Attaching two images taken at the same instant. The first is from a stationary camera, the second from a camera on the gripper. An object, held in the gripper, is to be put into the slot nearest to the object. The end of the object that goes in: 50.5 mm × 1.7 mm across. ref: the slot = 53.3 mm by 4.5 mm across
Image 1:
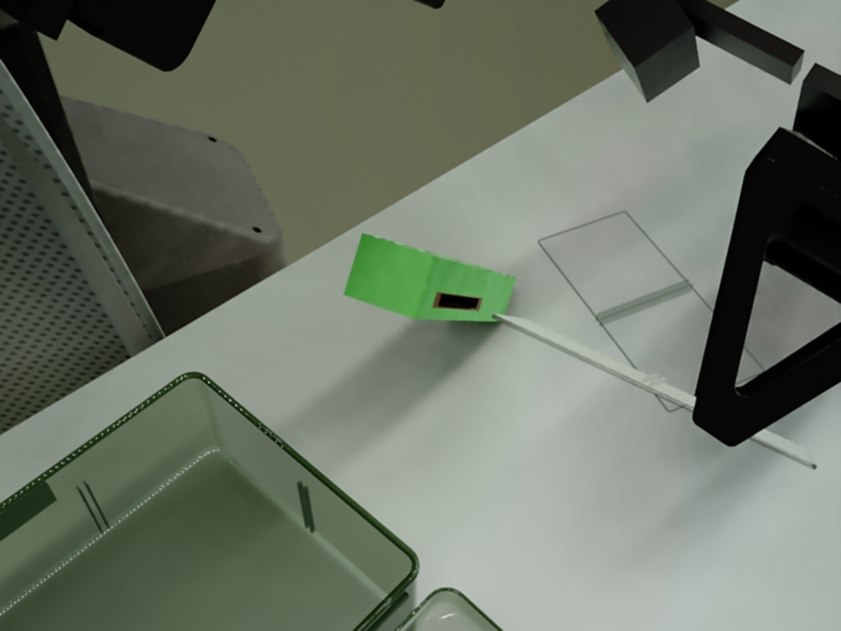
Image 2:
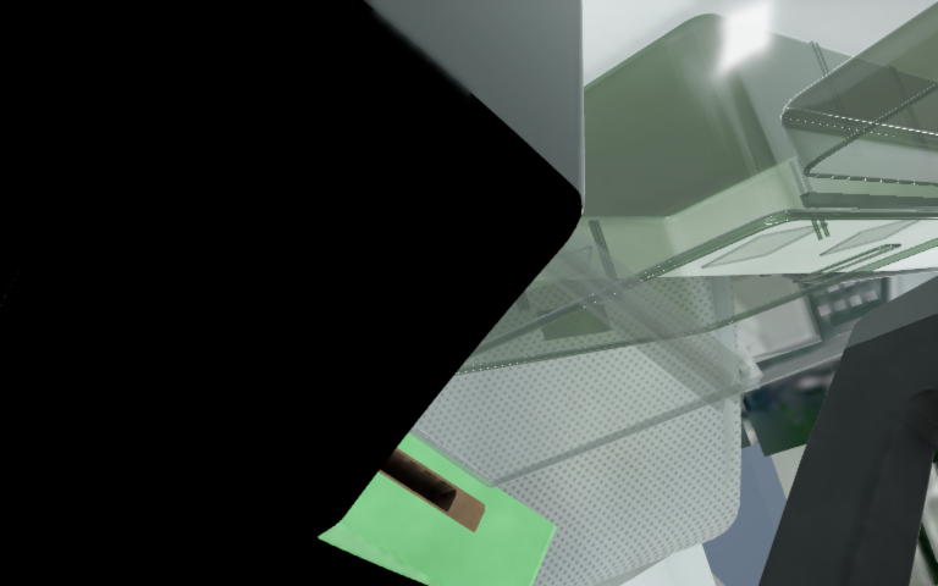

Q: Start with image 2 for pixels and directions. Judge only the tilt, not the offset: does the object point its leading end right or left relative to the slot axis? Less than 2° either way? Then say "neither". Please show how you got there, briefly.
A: Leading end at [366, 399]
50 mm back along its center line: [556, 278]
If it were straight, that would be at [520, 302]
The difference has a component of 38.3 px right
At about 7.83 px/mm, that's 38.3 / 7.83 = 4.9 mm
Its tail end leans asin(4.9 / 50) = 6° that way, so its leading end points left
So: Left

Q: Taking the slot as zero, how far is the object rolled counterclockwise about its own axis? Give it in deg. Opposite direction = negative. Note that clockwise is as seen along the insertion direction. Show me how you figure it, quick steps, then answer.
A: Across its leading end, its midline runs from [230, 304] to [491, 486]
Matched to the slot, that would run from [229, 305] to [492, 485]
So it's rolled about 0°
So: 0

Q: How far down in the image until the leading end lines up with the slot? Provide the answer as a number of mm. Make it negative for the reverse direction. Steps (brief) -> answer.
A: Leading end at [366, 399], slot at [327, 421]
Gap along the axis ≈ 19.3 mm
Pushed straight in, it lands at [327, 423]
Its miss has a component of 2.0 px down in the image
Scale that way ≈ 5.75 px/mm
Offset = 2.0 / 5.75 = 0.3 mm
So: -0.3

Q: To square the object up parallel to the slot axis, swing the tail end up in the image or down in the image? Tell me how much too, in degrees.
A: Down, 4°

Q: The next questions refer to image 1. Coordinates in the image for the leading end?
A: [509, 318]

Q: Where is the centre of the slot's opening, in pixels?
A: [459, 302]

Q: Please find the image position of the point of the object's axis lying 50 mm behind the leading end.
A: [640, 379]

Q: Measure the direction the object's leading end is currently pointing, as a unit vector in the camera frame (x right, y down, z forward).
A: [-0.85, -0.41, 0.32]

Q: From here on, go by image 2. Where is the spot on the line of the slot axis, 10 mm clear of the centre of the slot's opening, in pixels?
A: [346, 409]

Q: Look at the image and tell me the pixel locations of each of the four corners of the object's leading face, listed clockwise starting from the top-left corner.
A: [232, 300], [493, 482], [490, 490], [227, 308]

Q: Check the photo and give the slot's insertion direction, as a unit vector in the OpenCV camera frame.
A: [-0.43, 0.31, 0.85]

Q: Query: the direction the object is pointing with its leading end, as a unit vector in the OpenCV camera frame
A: [-0.52, 0.36, 0.78]

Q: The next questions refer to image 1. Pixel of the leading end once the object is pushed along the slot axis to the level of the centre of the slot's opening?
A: [460, 301]
